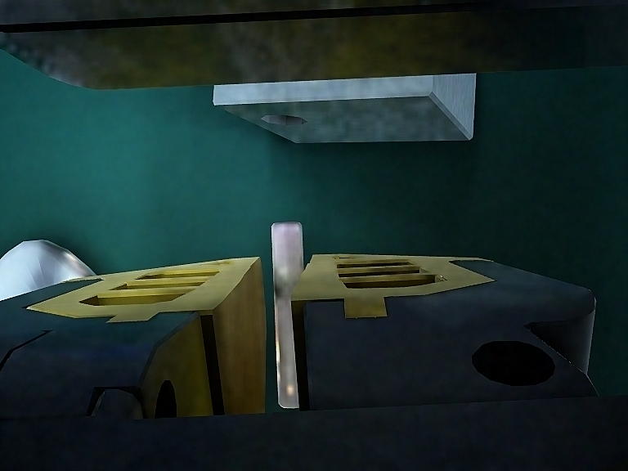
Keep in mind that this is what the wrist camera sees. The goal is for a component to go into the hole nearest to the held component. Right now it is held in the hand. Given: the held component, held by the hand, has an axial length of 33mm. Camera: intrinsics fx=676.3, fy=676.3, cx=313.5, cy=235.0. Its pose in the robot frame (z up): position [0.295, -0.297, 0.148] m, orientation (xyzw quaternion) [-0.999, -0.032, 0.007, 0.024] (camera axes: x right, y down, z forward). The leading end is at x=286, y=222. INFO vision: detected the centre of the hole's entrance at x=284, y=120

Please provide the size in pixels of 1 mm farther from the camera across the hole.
1.1
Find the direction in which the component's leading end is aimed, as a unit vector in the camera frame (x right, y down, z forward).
[-0.04, -1.00, 0.06]
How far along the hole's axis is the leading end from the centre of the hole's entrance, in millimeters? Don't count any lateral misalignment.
19.2 mm
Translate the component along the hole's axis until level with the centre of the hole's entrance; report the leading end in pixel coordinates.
x=293, y=118
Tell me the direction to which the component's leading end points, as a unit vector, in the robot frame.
[-0.11, 0.99, -0.01]
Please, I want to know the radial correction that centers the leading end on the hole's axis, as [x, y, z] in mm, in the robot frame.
[-1.8, 0.0, -1.7]
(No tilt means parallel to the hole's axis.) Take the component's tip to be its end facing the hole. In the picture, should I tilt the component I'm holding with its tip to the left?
No
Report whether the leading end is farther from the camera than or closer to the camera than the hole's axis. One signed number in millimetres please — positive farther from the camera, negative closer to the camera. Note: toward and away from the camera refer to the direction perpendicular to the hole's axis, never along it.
-1.8
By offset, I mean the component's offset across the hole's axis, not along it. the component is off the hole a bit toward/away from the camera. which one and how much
toward, 1.8 mm
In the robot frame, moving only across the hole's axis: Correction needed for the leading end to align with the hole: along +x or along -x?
-x
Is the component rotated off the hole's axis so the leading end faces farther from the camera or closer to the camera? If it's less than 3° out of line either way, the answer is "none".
none
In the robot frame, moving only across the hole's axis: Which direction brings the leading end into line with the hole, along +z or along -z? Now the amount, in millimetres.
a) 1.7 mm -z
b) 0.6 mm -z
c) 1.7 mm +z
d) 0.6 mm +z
a
